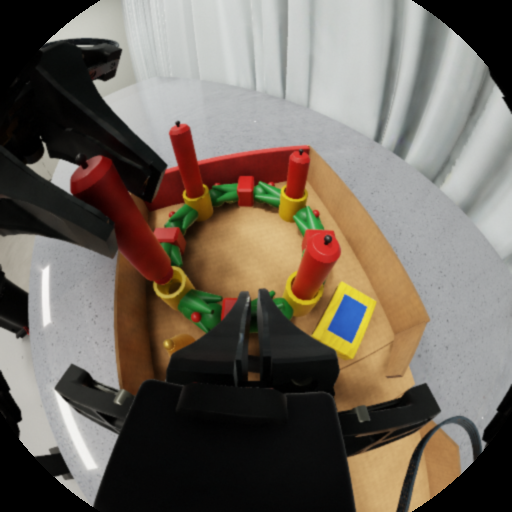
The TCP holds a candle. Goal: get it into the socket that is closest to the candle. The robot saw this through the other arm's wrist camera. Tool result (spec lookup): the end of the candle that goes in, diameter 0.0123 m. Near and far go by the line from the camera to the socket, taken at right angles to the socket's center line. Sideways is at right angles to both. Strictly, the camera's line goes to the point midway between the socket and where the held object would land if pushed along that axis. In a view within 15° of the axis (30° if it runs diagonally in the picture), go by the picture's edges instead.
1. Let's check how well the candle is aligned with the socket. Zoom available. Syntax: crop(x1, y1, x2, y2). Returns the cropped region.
crop(100, 230, 220, 350)
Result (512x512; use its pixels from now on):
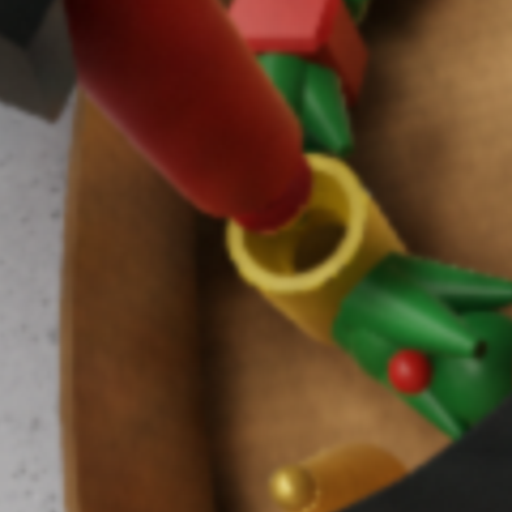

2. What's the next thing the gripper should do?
Move the candle 11 mm away from the camera. Then guide it straight in.
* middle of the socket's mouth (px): (295, 220)
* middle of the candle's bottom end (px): (273, 193)
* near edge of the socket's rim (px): (329, 259)
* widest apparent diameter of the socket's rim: 118 px
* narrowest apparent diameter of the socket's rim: 98 px
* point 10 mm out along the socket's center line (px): (270, 191)
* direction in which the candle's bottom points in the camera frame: [0.01, 0.51, 0.86]
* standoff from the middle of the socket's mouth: 25 mm
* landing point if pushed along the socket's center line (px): (337, 268)
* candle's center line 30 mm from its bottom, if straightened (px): (163, 52)
